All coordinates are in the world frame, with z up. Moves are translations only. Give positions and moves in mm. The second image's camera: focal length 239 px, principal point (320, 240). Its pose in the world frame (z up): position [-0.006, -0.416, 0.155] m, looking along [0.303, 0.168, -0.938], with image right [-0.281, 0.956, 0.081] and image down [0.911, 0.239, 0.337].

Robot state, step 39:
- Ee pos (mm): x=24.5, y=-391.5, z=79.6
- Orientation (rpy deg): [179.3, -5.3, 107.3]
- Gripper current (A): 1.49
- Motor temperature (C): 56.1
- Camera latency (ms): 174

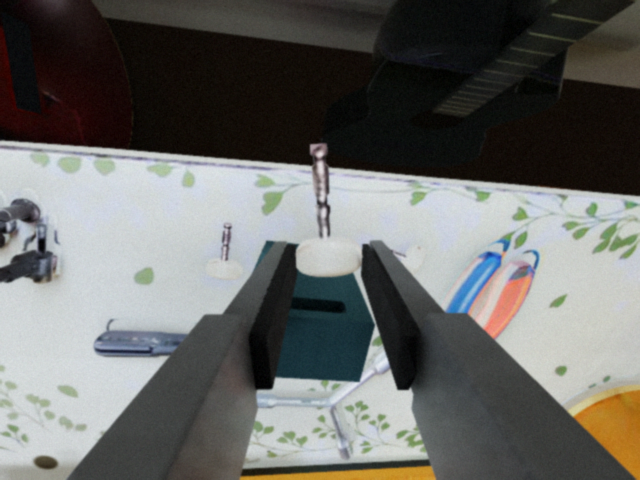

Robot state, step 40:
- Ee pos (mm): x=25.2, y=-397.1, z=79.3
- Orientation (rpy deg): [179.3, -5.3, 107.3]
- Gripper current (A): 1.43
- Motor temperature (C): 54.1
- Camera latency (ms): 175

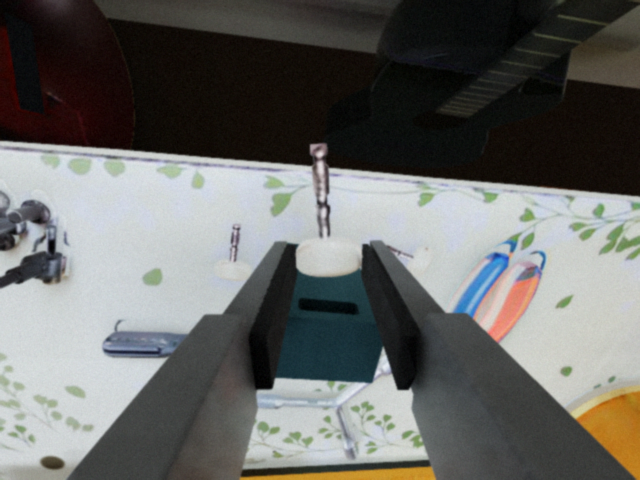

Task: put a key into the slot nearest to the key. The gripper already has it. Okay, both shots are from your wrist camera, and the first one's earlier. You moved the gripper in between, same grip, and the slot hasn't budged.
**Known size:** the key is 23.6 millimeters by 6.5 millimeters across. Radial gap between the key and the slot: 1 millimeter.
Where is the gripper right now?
x=25.2, y=-397.1, z=79.3
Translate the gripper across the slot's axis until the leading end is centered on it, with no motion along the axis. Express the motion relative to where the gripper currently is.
x=-0.5, y=3.5, z=-7.6
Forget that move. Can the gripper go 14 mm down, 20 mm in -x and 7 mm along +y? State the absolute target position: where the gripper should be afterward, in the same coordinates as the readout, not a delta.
x=5.2, y=-390.1, z=65.3
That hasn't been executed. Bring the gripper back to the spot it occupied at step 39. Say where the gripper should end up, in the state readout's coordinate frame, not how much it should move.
x=24.5, y=-391.5, z=79.6
